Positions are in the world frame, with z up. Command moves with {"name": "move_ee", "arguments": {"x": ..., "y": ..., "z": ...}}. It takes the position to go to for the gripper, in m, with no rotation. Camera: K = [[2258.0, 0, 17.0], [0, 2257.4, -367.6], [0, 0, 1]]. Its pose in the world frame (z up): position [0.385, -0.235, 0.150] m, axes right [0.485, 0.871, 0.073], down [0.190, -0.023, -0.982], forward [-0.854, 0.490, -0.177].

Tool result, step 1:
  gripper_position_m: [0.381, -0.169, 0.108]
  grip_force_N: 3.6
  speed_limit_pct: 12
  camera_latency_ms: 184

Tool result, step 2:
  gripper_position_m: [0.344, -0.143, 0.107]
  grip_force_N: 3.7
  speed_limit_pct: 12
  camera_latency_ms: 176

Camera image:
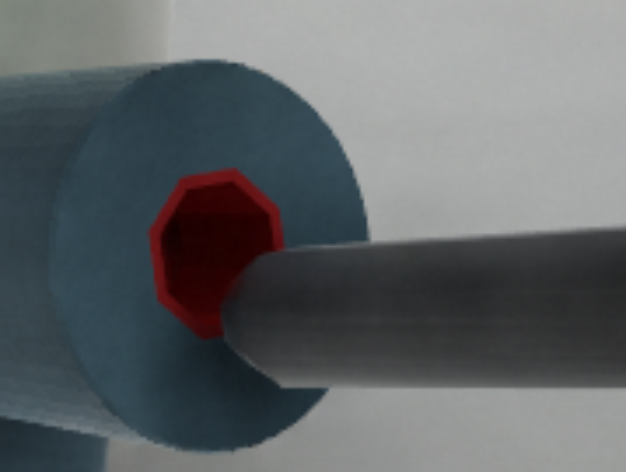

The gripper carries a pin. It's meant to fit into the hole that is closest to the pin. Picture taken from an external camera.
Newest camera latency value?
176 ms
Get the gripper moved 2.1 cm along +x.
{"name": "move_ee", "arguments": {"x": 0.365, "y": -0.143, "z": 0.107}}
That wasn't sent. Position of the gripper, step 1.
[0.381, -0.169, 0.108]
